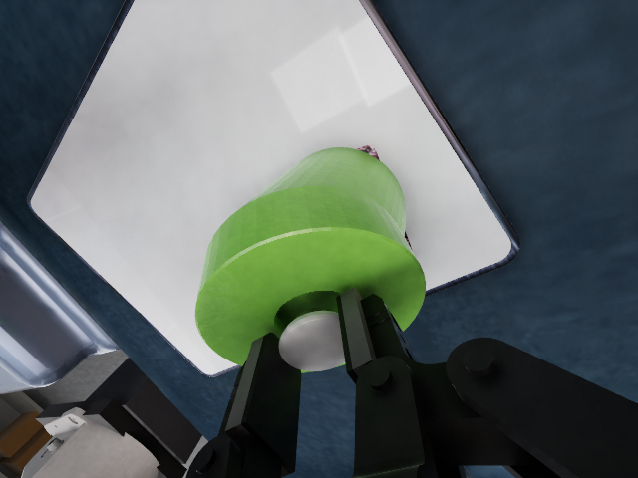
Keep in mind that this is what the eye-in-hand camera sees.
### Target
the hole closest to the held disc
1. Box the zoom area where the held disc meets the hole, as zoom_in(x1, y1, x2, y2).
zoom_in(240, 230, 380, 370)
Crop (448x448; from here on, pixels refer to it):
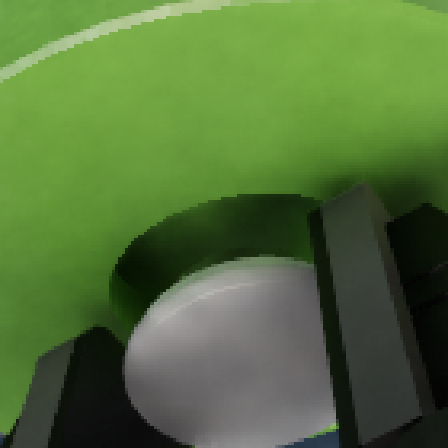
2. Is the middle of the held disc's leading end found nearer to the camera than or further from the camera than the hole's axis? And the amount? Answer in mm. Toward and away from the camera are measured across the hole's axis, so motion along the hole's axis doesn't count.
Nearer, 0.1 mm
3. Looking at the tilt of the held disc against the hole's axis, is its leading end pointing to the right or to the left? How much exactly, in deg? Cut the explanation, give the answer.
Right, 1 degree
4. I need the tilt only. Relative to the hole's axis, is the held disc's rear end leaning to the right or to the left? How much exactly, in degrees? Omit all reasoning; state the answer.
Left, 1 degree
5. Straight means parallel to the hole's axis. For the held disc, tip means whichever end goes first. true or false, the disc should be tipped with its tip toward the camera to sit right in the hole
true
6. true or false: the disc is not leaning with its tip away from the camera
false
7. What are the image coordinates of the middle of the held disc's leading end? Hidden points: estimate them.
(246, 307)
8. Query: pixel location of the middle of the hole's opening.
(243, 281)
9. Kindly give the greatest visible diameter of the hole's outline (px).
268 px
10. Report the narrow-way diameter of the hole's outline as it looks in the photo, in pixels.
156 px
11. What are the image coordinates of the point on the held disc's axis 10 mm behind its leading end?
(257, 377)
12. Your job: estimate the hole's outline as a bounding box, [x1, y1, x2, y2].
[109, 193, 374, 355]
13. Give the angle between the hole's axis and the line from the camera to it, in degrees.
55 degrees
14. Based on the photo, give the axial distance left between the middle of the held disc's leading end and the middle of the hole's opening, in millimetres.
3.7 mm
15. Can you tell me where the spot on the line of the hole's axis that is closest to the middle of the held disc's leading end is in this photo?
(248, 307)
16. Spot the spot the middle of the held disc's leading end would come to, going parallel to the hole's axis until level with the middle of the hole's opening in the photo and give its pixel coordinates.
(241, 281)
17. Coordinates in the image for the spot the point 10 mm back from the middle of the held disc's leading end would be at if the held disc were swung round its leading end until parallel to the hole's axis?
(260, 386)
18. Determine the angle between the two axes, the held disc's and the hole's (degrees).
9 degrees
